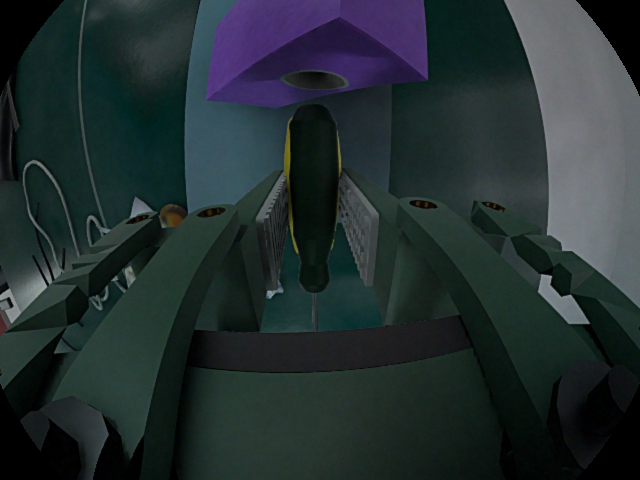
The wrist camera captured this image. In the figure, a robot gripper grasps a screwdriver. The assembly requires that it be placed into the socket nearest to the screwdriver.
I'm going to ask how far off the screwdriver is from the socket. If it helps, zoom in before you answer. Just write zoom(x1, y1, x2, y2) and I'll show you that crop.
zoom(200, 30, 490, 320)
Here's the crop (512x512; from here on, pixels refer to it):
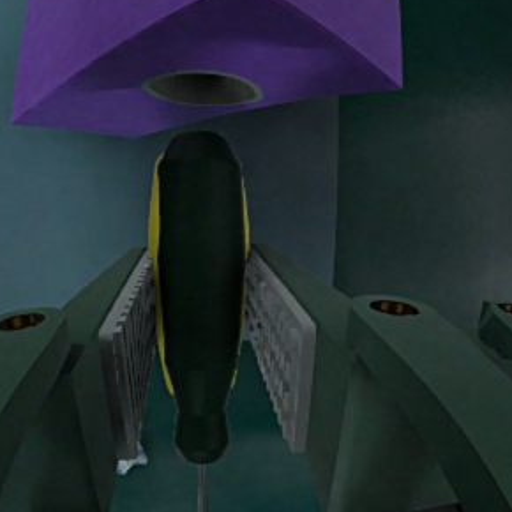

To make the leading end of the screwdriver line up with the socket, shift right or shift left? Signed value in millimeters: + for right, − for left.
0.5

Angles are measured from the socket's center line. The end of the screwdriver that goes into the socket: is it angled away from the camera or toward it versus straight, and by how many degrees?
Away from the camera, 4°

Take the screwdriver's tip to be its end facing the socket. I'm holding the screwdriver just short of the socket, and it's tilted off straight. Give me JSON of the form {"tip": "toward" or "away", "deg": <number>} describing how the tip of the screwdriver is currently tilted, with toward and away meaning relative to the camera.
{"tip": "away", "deg": 4}

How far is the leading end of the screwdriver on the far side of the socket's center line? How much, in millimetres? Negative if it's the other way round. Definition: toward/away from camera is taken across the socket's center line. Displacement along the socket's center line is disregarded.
0.6

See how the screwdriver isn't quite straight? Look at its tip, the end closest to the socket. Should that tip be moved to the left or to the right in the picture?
Right

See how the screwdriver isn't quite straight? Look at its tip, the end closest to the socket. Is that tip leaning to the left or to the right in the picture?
Left

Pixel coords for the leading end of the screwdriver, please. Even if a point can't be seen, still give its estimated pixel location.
[198, 132]

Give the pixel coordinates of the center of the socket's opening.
[203, 90]

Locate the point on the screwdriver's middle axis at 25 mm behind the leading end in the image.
[198, 221]

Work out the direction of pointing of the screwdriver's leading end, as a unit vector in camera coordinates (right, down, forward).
[0.00, -0.97, -0.26]

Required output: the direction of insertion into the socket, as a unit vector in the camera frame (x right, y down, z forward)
[0.06, -0.95, -0.31]

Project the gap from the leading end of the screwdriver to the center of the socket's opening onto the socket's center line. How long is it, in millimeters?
12.5 mm

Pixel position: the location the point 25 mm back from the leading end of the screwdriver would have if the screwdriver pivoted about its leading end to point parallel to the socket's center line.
[193, 221]

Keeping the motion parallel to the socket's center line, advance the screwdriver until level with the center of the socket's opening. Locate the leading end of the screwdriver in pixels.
[201, 91]
